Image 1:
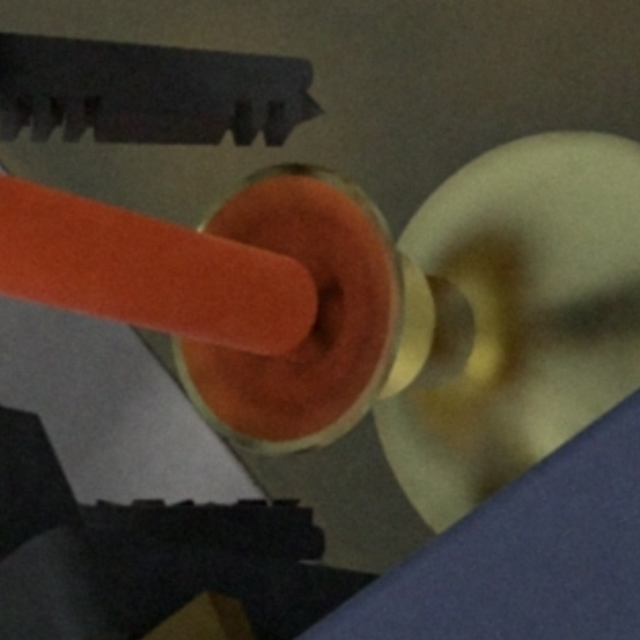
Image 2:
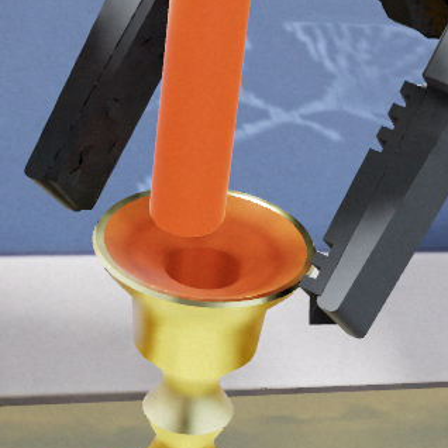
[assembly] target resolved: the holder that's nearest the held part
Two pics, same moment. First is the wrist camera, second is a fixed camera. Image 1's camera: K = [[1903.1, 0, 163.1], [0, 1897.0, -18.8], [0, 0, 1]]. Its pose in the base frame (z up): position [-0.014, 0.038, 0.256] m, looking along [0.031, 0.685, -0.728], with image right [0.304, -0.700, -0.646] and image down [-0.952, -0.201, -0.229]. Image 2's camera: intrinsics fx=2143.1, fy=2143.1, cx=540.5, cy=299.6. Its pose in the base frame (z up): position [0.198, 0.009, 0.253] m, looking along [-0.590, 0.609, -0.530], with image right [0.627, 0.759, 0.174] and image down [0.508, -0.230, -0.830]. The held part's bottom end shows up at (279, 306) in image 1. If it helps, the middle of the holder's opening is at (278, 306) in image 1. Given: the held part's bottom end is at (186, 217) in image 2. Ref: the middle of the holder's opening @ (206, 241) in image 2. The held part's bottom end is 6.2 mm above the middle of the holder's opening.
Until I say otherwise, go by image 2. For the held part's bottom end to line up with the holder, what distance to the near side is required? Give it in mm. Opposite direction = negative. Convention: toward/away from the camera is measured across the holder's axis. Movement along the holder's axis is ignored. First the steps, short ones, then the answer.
Image 2: leading end at (186, 217), holder at (206, 241)
Image 1: leading end at (279, 306), holder at (278, 306)
Let g be the gap along the axis, d the offset away from image 2's camera, and s the offset to the right in image 2
s ≈ -3.4 mm
In image 2 it looks 3.4 mm out along the axis: 0.85 g + 0.53 d = 3.4
In image 1 it looks 0.0 mm across the axis (down is positive): 0.7 d - 0.71 s = 0.0
Solving: g = 6.2 mm, d = -3.4 mm
Answer: -3.4
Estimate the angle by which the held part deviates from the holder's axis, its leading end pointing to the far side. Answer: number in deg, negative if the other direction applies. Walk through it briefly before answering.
Leading end at (186, 217)
30 mm back along its center line: (204, 50)
If it were straight, that would be at (204, 44)
The difference has a component of 5.5 px to the near side
At about 3.08 px/mm, that's 5.5 / 3.08 = 1.8 mm
Its back end leans asin(1.8 / 30) = 3° that way, so its leading end points to the far side
Answer: 3
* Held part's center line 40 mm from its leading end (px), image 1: (56, 248)
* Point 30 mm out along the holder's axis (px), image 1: (113, 277)
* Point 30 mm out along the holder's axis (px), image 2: (224, 73)
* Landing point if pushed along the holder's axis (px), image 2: (183, 251)
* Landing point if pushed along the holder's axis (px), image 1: (311, 311)
